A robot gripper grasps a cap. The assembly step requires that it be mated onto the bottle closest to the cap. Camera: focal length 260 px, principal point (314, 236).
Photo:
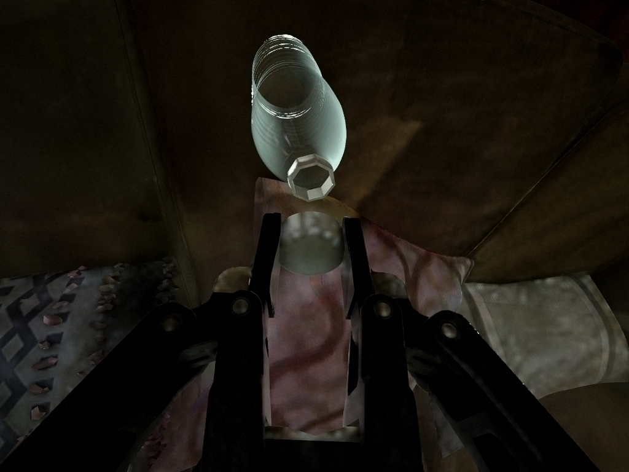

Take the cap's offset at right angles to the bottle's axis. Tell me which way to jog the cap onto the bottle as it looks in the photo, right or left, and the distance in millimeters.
Right, 6 millimeters
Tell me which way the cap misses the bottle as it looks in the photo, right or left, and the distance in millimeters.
Left, 6 millimeters
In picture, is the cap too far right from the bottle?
No
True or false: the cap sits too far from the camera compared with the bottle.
True
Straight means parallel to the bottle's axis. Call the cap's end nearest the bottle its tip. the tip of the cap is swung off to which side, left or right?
right
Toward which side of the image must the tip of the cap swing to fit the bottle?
Left
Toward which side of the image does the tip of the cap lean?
Right
